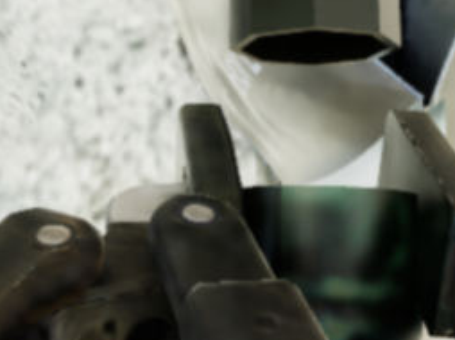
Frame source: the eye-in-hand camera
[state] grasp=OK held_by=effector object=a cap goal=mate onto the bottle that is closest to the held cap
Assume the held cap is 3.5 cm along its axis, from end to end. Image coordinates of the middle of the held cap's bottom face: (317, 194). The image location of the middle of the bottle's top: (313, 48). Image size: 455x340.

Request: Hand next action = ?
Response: Shift the cap 11 mm towards the camera. Then slide it straight on.
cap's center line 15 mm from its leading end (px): (318, 291)
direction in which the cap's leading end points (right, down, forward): [0.03, -0.98, 0.21]
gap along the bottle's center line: 21 mm
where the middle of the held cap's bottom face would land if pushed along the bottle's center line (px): (314, 64)
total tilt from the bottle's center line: 0 degrees
